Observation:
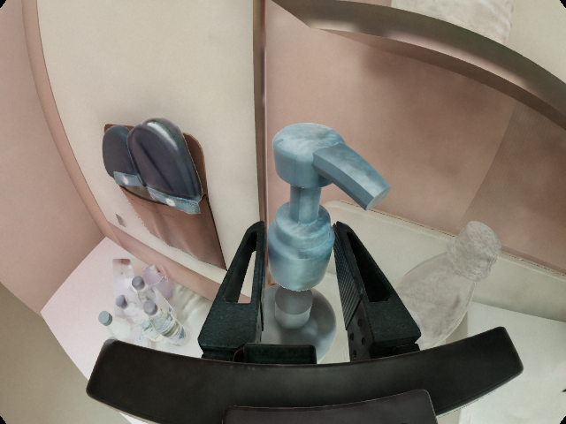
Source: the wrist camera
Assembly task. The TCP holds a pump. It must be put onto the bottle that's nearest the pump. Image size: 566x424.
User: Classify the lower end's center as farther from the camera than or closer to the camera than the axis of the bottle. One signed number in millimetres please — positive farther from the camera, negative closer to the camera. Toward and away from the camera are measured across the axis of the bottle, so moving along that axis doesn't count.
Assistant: 1.8

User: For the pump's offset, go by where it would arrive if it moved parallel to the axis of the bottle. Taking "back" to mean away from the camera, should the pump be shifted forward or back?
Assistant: forward

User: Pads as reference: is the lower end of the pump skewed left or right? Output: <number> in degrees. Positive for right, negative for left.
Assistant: 0

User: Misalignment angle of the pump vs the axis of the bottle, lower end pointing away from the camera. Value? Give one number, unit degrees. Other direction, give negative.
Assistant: 0

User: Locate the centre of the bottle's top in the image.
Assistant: (294, 297)

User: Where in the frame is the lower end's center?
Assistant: (297, 266)

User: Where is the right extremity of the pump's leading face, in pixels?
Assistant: (326, 269)

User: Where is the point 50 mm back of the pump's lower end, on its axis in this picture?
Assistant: (305, 187)

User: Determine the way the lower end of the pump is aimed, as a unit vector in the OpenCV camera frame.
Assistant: [-0.02, 0.74, 0.68]

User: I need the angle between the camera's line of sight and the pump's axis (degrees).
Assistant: 35°

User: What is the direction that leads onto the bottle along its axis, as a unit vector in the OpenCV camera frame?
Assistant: [-0.02, 0.73, 0.68]

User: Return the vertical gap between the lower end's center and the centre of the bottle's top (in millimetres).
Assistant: 32.2 mm

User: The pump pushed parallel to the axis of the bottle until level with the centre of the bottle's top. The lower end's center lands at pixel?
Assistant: (294, 295)

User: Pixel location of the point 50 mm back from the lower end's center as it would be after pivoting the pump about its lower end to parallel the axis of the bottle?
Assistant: (306, 187)
